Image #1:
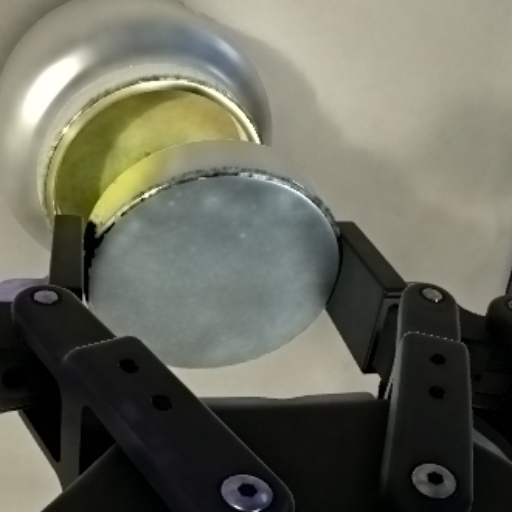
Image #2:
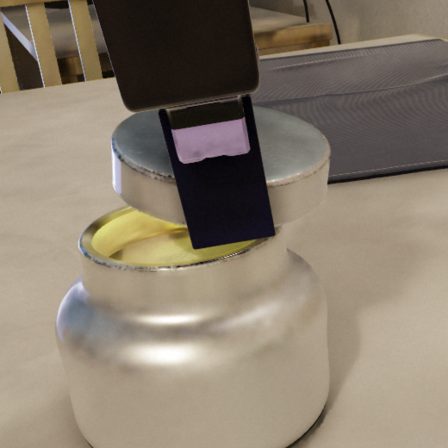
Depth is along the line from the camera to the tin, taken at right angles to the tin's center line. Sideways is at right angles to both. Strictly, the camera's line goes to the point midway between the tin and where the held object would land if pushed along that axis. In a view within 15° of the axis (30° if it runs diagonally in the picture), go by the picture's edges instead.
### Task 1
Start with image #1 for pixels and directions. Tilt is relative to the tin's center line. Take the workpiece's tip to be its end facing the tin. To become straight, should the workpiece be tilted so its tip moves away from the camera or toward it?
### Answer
It should be tilted so its tip moves away from the camera.
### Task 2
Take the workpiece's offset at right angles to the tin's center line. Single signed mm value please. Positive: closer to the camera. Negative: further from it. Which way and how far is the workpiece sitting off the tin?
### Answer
-17.1
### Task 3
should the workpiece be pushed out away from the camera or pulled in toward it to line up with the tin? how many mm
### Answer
pulled in toward the camera, 17.1 mm
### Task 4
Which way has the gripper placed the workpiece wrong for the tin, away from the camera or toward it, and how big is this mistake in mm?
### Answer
Away from the camera, 17.1 mm.
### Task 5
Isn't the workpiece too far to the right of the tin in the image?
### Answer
Yes
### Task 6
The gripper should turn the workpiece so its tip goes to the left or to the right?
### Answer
So the tip goes to the left.
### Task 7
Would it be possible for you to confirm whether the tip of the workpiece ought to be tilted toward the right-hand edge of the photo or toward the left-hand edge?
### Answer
It ought to be tilted toward the left-hand edge.
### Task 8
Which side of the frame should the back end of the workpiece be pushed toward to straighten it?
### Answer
Right
